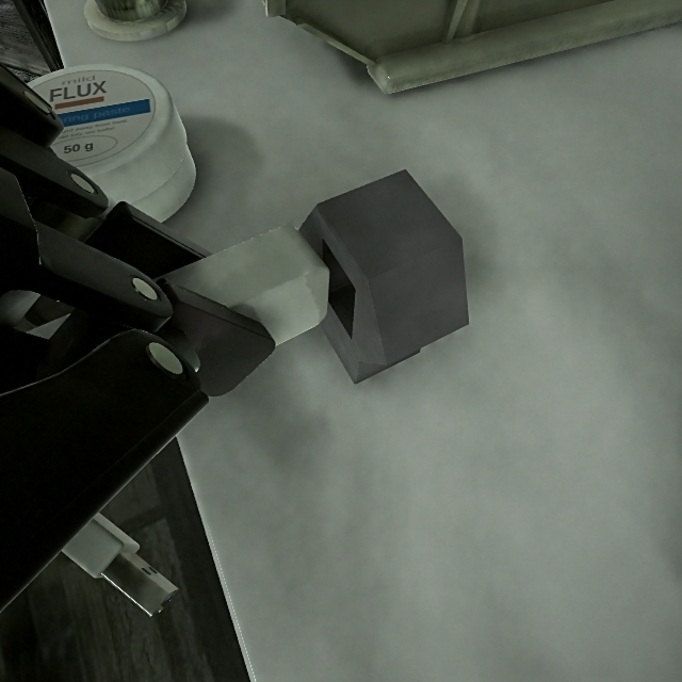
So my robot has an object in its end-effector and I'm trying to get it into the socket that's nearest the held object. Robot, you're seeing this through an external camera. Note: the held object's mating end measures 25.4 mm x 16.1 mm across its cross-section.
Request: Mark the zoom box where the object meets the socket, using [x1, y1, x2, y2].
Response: [160, 150, 410, 400]
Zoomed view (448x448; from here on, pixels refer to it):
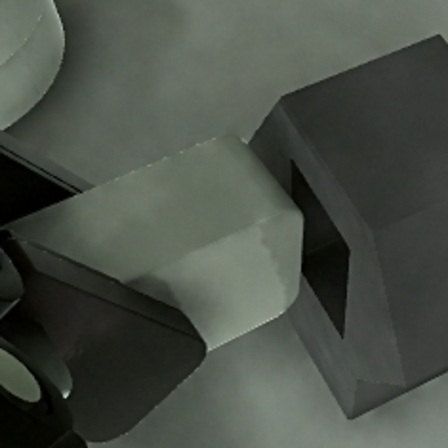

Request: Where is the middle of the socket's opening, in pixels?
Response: [318, 254]

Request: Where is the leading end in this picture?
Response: [275, 219]

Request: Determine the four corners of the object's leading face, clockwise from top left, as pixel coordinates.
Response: [246, 130], [307, 205], [301, 300], [249, 231]

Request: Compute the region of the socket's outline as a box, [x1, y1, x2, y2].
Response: [290, 155, 350, 341]

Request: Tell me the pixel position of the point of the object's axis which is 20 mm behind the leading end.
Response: [154, 275]

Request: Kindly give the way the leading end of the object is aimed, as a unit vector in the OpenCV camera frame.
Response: [0.84, -0.44, 0.33]

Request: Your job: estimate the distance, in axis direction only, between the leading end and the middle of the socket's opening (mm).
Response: 3.4 mm

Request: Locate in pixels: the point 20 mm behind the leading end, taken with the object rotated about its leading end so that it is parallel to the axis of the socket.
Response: [150, 273]

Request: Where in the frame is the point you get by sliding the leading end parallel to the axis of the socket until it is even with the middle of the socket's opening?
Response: [295, 211]

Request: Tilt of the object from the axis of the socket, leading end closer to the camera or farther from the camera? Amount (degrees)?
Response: farther, 6 degrees

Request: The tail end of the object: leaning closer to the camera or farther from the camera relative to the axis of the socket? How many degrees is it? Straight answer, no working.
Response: closer, 6 degrees

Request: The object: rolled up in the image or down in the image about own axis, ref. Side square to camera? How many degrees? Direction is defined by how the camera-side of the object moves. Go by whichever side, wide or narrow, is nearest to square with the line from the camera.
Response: up, 35 degrees

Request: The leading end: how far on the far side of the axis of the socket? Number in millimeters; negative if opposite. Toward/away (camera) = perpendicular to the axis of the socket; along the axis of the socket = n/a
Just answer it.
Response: 2.3

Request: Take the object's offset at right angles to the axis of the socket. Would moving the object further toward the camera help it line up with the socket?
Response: Yes

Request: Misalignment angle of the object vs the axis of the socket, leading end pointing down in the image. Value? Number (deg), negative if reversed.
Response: -1

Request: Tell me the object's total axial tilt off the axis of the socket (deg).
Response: 7 degrees
